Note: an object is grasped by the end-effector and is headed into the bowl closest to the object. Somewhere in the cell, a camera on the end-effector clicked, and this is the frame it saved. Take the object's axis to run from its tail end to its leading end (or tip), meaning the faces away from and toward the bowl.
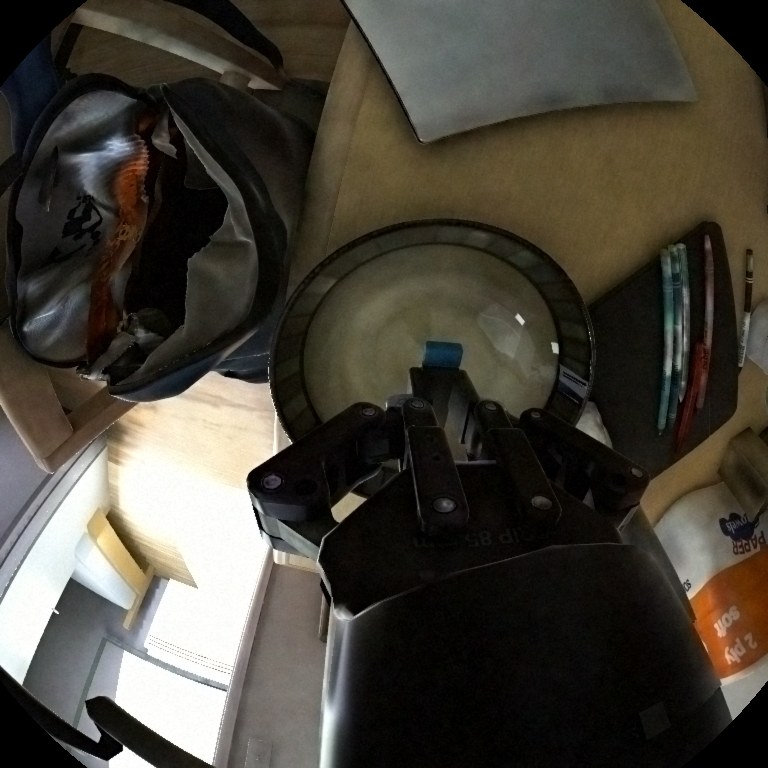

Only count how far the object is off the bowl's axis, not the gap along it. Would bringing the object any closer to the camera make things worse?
Yes

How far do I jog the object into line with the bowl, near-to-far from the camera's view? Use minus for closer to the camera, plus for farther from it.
+8.5 mm

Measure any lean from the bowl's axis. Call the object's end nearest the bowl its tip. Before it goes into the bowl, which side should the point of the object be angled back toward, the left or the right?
It should be angled back toward the left.

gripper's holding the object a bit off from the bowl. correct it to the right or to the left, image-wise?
to the right

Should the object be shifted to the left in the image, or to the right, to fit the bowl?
It should be shifted to the right.

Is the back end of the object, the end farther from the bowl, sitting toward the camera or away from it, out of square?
Away from it

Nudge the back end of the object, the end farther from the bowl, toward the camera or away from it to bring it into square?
Toward the camera
